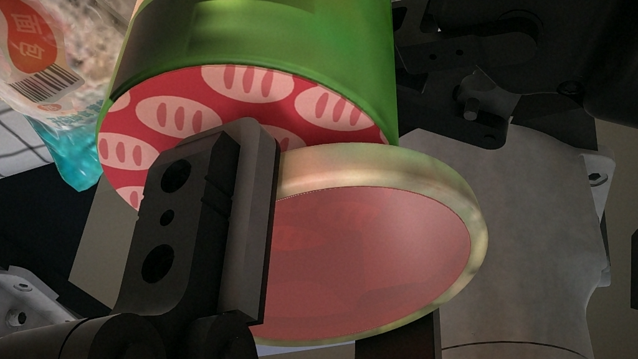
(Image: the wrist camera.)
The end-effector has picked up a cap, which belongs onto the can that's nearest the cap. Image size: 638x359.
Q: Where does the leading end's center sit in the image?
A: [326, 246]
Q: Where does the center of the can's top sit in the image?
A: [248, 176]
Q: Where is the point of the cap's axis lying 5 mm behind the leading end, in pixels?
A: [330, 265]
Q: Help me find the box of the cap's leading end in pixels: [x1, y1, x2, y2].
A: [168, 140, 476, 320]
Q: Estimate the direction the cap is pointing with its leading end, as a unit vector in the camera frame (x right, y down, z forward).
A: [-0.14, -0.77, 0.63]
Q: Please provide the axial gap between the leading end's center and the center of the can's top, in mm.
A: 9.6
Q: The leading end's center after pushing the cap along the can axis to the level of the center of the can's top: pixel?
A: [328, 212]
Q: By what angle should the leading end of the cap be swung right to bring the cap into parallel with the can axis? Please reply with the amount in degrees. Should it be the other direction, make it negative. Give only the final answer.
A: +10
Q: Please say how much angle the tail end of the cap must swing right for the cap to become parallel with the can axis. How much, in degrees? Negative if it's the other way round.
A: -10
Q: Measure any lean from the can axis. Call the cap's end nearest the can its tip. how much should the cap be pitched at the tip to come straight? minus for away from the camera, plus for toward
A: +4°
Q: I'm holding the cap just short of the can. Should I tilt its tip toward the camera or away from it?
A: Toward the camera.
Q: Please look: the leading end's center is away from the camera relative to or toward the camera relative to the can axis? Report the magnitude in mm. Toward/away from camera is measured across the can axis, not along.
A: 11.4 mm away
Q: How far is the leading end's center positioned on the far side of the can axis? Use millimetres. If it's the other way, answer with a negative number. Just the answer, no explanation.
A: +11.4
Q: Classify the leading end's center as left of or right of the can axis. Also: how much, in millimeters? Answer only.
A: 19.1 mm right
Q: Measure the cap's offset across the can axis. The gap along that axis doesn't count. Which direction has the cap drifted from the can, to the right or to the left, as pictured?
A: It has drifted to the right.
